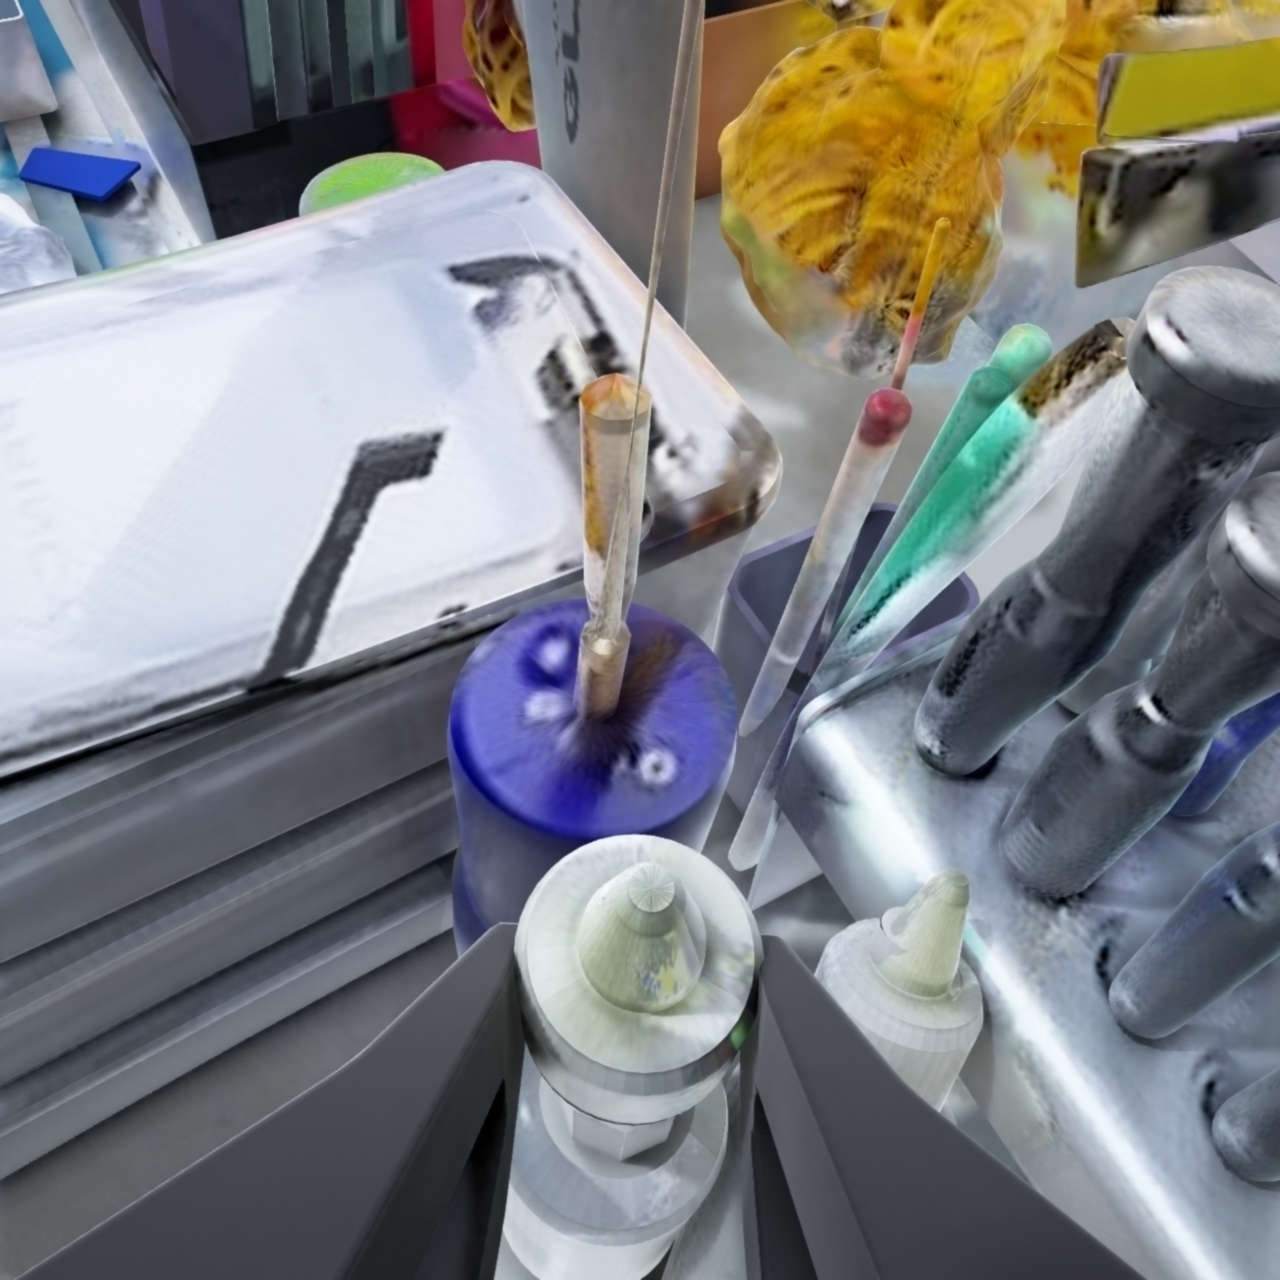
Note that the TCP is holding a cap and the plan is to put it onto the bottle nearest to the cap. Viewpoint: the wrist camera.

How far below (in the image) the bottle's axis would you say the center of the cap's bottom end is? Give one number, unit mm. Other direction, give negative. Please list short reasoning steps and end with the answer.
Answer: Leading end at [629, 1008], bottle at [624, 1057]
Gap along the axis ≈ 33.1 mm
Pushed straight on, it lands at [616, 1086]
Its miss has a component of 29.7 px down in the image
Scale that way ≈ 8.15 px/mm
Offset = 29.7 / 8.15 = 3.6 mm
=> 3.6
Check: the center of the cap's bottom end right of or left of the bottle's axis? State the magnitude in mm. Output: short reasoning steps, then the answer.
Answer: Leading end at [629, 1008], bottle at [624, 1057]
Gap along the axis ≈ 33.1 mm
Pushed straight on, it lands at [616, 1086]
Its miss has a component of 7.9 px left
Scale that way ≈ 7.85 px/mm
Offset = 7.9 / 7.85 = 1.0 mm
=> Left, 1.0 mm
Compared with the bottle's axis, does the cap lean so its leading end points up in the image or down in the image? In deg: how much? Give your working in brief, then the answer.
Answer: Leading end at [629, 1008]
30 mm back along its center line: [637, 919]
If it were straight, that would be at [647, 898]
The difference has a component of 20.7 px down in the image
At about 11.85 px/mm, that's 20.7 / 11.85 = 1.7 mm
Its top leans asin(1.7 / 30) = 3° that way, so its leading end points up in the image
=> Up, 3°
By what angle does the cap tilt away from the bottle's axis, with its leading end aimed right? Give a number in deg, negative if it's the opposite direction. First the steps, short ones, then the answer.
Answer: Leading end at [629, 1008]
30 mm back along its center line: [637, 919]
If it were straight, that would be at [647, 898]
The difference has a component of 9.6 px left
At about 12.36 px/mm, that's 9.6 / 12.36 = 0.8 mm
Its top leans asin(0.8 / 30) = 2° that way, so its leading end points right
=> 2
